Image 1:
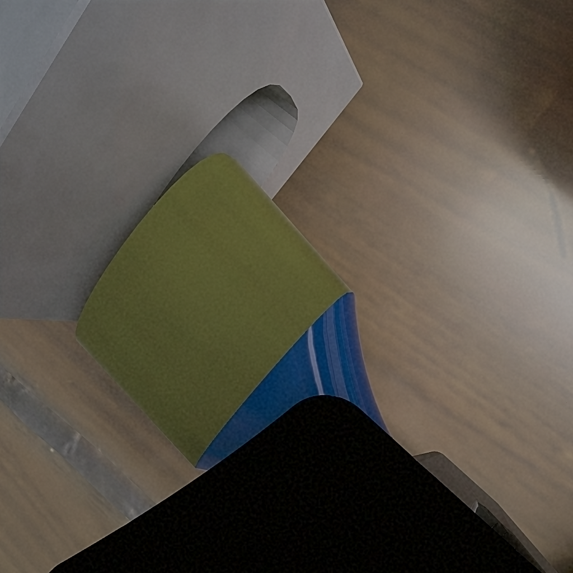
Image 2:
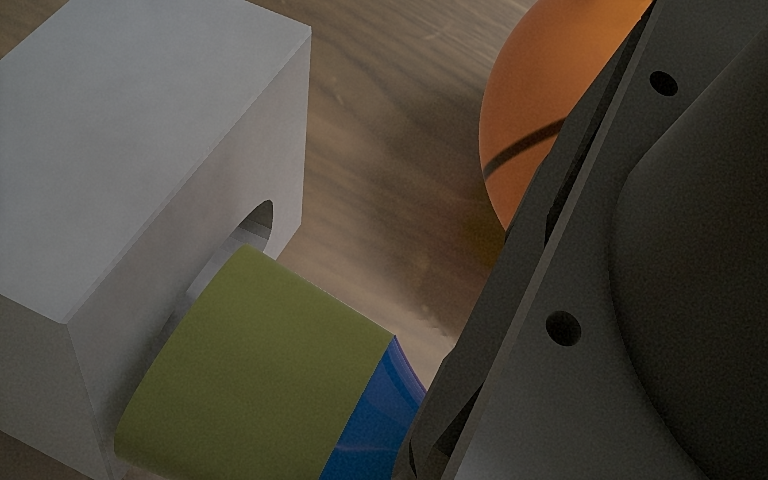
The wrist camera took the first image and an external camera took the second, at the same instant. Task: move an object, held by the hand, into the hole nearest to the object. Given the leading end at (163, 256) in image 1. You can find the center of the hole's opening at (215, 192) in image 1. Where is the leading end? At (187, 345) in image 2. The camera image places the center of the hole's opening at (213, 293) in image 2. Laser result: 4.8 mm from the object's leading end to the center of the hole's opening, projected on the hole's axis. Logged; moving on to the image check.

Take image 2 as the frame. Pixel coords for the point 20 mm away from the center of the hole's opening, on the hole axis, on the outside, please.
(291, 329)

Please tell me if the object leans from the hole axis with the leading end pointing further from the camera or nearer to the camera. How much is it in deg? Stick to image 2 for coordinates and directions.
4° nearer

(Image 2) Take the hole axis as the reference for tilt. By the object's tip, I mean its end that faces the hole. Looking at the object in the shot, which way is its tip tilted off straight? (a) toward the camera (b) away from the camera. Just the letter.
a

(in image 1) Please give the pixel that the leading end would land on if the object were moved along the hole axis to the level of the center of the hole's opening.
(152, 243)

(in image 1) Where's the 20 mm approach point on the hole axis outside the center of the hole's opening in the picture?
(269, 244)

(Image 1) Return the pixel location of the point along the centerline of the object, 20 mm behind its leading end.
(221, 316)

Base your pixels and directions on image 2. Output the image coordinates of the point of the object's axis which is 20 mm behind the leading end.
(272, 386)

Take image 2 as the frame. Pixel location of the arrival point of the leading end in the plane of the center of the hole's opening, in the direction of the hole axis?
(168, 335)

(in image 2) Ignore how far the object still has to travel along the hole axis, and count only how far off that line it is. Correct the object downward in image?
No

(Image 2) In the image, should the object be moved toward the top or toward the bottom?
Top

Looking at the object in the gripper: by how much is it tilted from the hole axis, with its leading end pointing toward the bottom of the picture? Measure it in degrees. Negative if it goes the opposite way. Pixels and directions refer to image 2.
0

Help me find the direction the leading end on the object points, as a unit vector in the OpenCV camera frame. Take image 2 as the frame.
[-0.90, -0.41, 0.12]

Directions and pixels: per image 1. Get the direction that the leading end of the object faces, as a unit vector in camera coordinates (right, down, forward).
[-0.69, -0.64, 0.33]

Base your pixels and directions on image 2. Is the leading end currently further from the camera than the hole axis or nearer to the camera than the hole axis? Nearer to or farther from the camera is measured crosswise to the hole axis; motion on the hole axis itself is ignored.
Nearer

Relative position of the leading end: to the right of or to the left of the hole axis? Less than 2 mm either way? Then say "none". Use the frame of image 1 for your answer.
Left

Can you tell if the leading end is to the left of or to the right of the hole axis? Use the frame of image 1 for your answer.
Left
